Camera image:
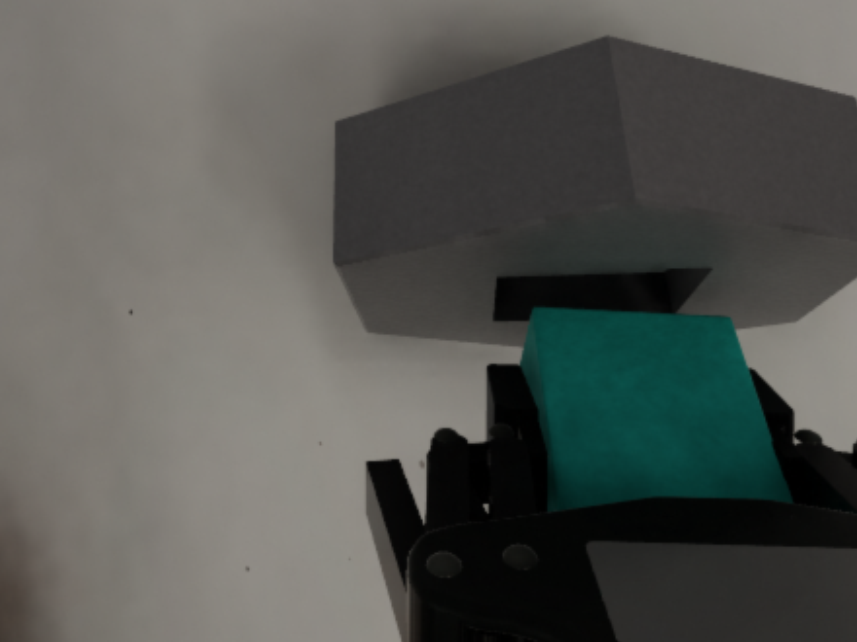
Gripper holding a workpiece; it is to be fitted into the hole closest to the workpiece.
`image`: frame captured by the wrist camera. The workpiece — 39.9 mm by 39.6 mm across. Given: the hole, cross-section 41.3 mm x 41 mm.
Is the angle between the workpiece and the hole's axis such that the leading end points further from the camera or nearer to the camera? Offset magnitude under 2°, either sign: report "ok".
Further
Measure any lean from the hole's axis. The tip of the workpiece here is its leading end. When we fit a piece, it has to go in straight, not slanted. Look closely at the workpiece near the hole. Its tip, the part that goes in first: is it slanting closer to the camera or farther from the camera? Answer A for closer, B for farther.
B
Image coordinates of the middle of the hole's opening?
[592, 297]
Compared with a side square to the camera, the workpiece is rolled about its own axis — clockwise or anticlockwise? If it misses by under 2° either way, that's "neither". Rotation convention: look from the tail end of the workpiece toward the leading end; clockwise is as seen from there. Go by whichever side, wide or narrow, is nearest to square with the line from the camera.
Clockwise
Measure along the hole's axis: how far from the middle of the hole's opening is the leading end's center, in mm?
12.3 mm
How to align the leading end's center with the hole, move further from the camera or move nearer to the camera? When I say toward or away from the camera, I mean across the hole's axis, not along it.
Nearer
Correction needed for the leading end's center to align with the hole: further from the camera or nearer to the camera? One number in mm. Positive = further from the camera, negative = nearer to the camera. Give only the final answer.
-9.3
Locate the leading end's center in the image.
[612, 365]
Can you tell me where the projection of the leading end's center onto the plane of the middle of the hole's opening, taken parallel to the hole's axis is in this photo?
[604, 306]
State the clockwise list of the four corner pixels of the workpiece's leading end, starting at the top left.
[532, 304], [731, 314], [684, 419], [508, 409]
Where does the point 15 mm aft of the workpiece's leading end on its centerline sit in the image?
[626, 433]
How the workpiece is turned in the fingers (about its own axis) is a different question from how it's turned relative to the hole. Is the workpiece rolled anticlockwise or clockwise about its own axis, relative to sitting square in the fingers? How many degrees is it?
2° clockwise
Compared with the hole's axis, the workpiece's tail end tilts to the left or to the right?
Right
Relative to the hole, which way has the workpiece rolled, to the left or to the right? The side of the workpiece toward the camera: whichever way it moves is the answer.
Right
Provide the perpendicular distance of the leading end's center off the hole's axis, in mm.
9.6
